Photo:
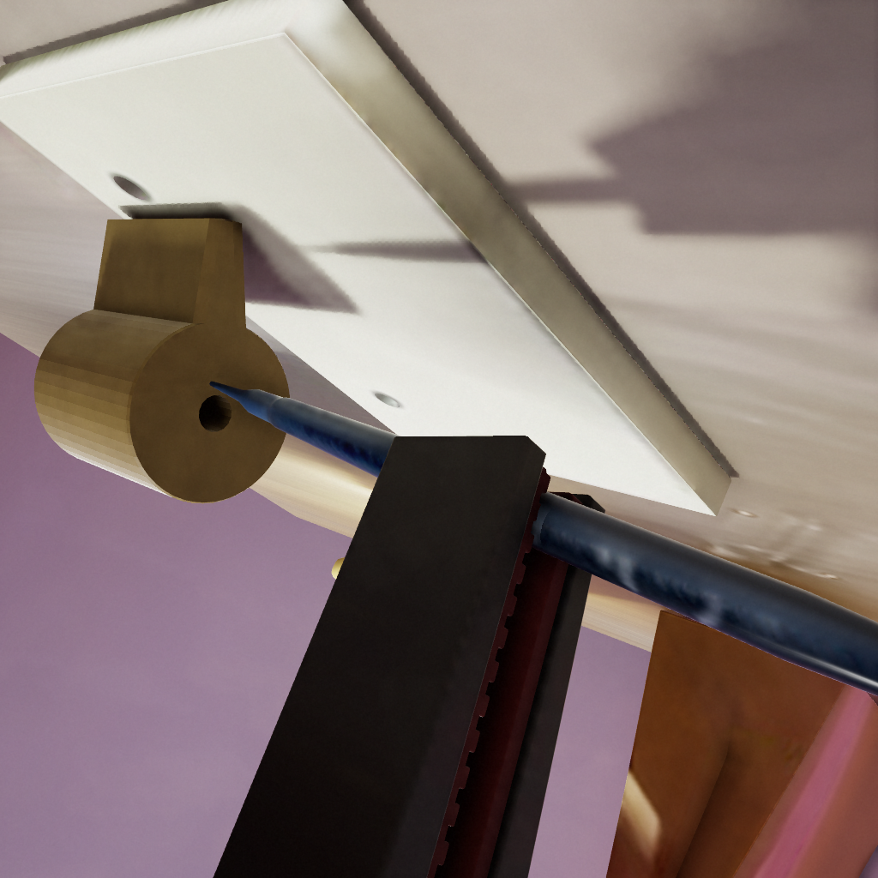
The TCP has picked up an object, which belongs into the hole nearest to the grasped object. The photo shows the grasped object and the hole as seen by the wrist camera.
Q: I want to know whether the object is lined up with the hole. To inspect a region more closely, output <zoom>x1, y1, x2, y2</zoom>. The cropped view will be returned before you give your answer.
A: <zoom>150, 300, 310, 460</zoom>
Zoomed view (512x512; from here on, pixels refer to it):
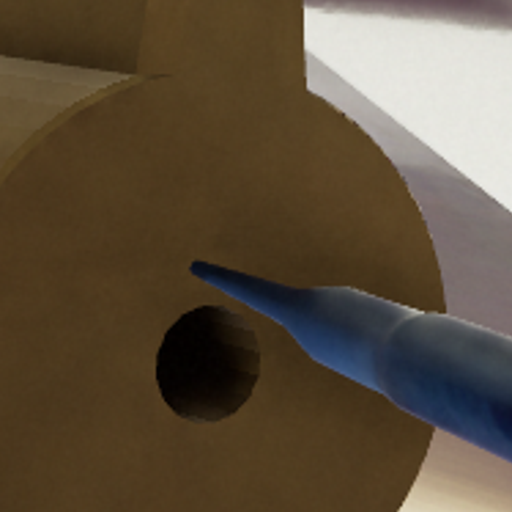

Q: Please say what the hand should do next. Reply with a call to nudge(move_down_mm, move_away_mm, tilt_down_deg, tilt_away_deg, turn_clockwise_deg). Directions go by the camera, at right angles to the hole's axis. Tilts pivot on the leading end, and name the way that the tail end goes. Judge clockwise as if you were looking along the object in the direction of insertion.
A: nudge(5.7, 3.7, -5, 2, 0)
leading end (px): [197, 267]
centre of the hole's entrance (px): [208, 364]
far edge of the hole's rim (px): [258, 376]
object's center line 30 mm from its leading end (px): [458, 377]
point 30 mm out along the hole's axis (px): [491, 440]
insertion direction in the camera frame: [-0.70, -0.16, 0.69]
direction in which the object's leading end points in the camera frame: [-0.66, -0.24, 0.71]
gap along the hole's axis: 1.9 mm
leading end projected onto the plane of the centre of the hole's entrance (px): [181, 264]
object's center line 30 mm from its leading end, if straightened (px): [484, 333]
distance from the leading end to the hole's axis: 6.8 mm
